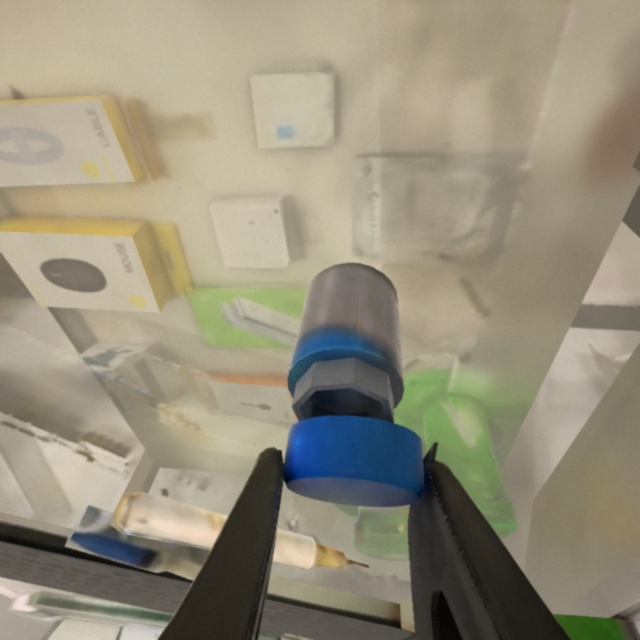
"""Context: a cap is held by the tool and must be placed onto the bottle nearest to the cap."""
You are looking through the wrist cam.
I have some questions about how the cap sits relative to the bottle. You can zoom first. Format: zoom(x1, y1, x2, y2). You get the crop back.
zoom(270, 320, 530, 580)
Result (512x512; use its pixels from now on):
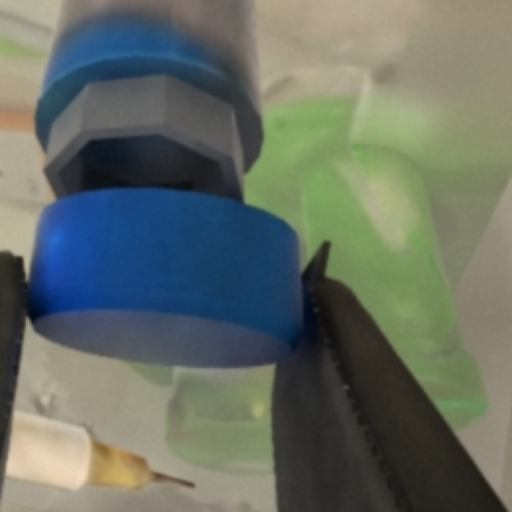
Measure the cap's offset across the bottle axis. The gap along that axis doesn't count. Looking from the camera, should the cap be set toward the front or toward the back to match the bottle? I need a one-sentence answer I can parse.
It should be set toward the front.
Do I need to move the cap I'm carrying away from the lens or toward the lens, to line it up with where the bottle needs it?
I need to move it toward the lens.
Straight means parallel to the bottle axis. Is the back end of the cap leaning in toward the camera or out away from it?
away
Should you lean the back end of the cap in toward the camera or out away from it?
toward
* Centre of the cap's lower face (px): [165, 236]
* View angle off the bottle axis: 55°
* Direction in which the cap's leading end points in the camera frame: [0.10, -0.82, 0.57]
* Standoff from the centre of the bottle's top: 3.7 mm
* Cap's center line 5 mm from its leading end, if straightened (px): [163, 283]
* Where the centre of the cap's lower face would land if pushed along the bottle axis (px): [167, 204]
